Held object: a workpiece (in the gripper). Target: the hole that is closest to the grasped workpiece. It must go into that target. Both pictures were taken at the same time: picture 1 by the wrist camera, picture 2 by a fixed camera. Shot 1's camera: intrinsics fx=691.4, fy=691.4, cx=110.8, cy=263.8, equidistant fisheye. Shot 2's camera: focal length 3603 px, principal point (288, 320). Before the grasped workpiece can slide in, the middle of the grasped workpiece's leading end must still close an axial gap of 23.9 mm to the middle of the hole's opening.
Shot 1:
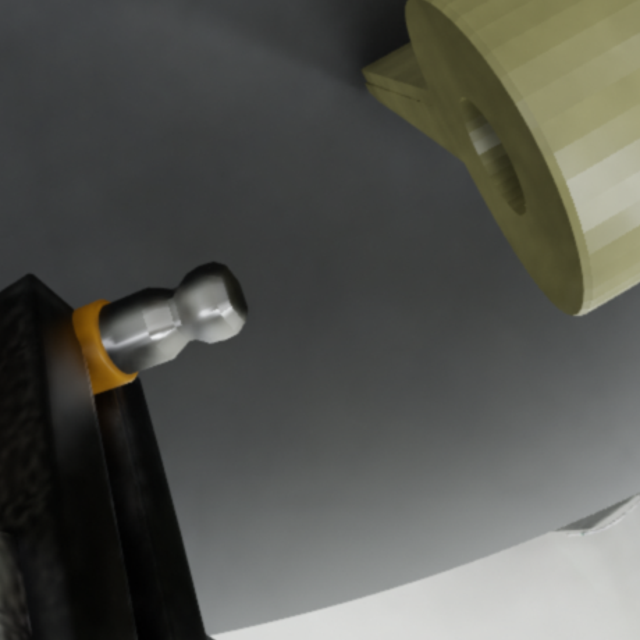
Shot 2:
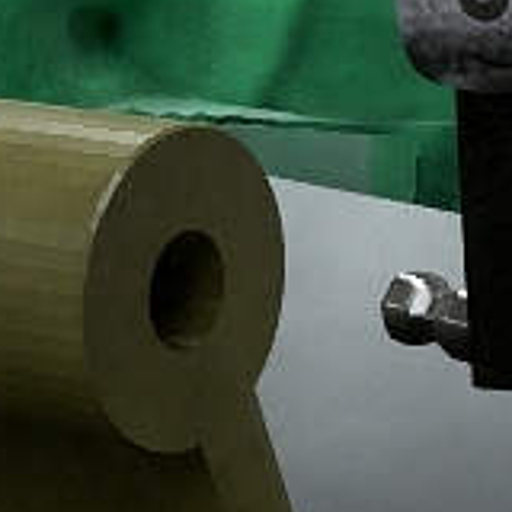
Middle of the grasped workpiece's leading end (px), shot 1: (236, 292)
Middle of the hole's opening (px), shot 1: (492, 156)
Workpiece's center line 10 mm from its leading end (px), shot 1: (131, 334)
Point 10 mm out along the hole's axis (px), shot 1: (389, 213)
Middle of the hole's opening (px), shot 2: (187, 290)
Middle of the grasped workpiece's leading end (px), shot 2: (396, 302)
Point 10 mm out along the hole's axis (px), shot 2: (279, 304)
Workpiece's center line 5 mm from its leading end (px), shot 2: (445, 316)
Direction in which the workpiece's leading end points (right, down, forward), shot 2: [-0.79, -0.23, 0.57]
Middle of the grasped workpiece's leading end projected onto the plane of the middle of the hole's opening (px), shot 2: (170, 268)
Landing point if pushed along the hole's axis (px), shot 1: (499, 152)

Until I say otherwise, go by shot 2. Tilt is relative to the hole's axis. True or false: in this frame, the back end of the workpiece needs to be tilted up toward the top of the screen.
True

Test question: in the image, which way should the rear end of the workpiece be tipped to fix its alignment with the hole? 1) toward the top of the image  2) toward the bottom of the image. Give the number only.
1

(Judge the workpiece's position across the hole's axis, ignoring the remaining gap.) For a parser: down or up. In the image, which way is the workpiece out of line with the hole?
up

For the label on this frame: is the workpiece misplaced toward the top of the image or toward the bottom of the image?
Top

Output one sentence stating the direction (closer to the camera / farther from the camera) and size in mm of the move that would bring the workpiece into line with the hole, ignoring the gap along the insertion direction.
Move it 2.9 mm farther from the camera.

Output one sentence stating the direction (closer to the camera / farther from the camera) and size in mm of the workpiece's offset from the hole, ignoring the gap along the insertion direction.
The workpiece is 2.9 mm closer to the camera.

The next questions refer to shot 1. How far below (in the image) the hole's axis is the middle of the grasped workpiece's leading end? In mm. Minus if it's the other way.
0.0

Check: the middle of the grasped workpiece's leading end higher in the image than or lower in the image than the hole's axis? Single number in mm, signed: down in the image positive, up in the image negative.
0.0
